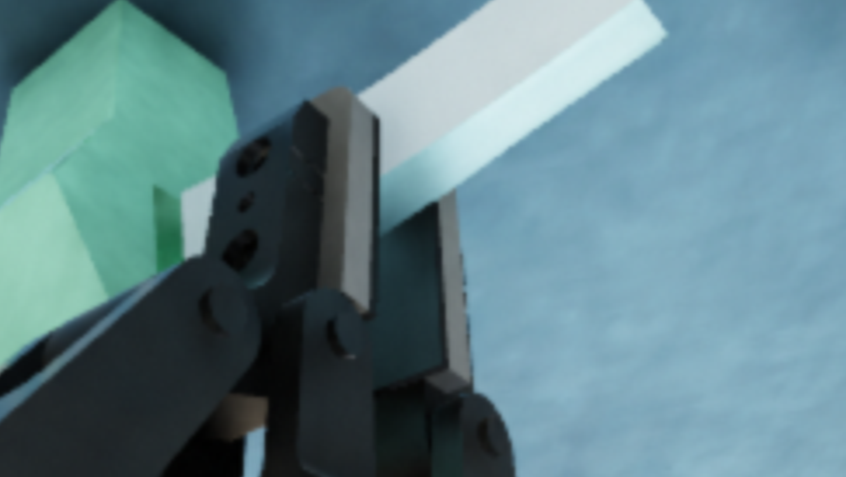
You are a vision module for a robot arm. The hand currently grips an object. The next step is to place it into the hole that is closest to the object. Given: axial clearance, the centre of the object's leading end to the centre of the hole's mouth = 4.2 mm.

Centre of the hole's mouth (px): (194, 252)
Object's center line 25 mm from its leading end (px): (338, 173)
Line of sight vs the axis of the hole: 59 deg
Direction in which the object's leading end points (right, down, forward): [-0.77, 0.57, 0.29]
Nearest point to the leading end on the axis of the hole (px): (213, 238)
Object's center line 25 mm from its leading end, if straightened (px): (337, 175)
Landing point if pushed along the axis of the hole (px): (200, 272)

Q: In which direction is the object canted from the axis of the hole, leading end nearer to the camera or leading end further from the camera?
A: Nearer

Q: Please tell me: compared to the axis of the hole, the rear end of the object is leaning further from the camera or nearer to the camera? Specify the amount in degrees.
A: 2 deg further

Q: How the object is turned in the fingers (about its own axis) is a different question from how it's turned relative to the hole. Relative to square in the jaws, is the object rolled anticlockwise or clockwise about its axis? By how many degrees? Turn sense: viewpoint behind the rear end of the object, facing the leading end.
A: 2 deg anticlockwise

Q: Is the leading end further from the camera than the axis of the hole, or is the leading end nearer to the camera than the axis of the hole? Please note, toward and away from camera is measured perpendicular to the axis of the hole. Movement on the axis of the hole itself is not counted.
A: Nearer

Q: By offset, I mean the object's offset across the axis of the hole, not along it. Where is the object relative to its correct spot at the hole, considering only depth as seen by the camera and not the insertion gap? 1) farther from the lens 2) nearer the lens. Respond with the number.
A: 2

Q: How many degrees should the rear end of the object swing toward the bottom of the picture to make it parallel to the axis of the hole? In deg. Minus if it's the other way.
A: 0
